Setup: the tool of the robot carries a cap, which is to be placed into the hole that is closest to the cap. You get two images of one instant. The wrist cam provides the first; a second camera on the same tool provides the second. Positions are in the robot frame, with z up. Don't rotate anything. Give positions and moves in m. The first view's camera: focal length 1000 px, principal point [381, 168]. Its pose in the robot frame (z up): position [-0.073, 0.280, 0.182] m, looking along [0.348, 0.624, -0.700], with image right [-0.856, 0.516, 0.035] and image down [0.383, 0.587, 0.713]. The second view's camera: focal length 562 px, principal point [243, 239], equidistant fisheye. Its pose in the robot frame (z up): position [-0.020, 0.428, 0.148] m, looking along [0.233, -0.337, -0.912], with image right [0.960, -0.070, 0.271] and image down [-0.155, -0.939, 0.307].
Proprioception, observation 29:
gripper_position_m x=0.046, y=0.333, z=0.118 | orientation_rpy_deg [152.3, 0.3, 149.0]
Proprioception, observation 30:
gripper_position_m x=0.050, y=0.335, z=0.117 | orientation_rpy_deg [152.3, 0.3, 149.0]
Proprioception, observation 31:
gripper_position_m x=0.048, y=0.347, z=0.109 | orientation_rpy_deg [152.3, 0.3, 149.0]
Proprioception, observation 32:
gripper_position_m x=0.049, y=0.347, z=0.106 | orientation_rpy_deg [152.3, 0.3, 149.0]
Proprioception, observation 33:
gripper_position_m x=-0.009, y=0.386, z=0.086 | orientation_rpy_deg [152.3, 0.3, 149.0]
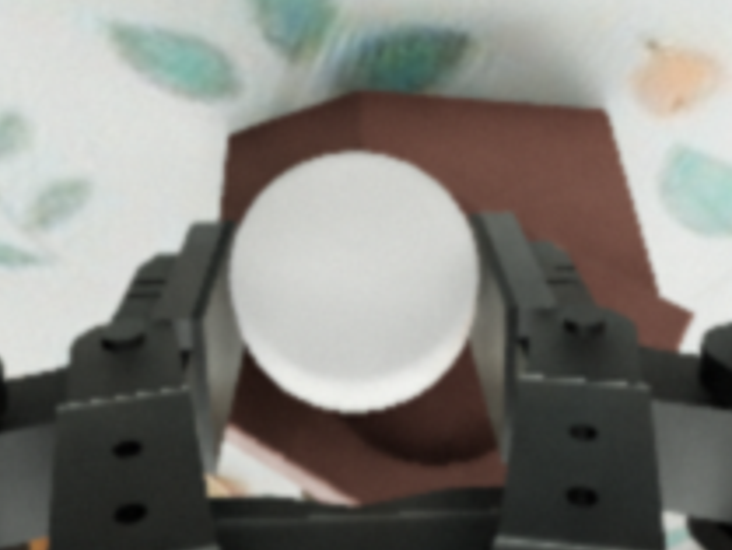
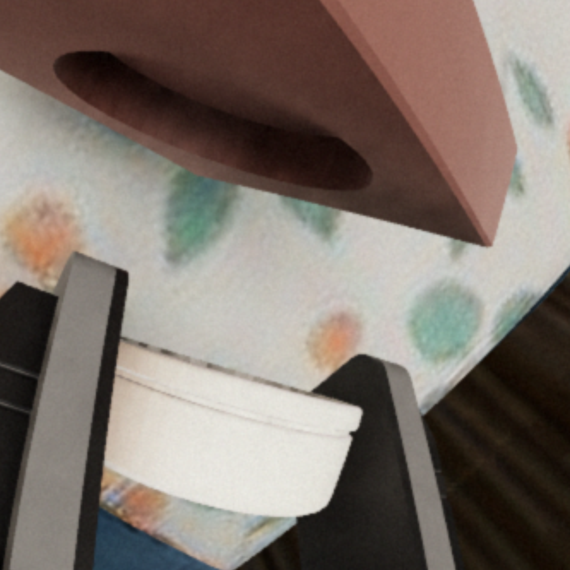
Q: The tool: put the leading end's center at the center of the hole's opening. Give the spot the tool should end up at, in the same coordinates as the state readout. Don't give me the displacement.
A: x=-0.007, y=0.417, z=0.078
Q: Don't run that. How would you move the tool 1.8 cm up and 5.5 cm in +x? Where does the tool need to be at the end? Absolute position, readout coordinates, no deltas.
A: x=0.046, y=0.386, z=0.104
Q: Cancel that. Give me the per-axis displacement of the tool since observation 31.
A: x=-0.057, y=0.039, z=-0.023
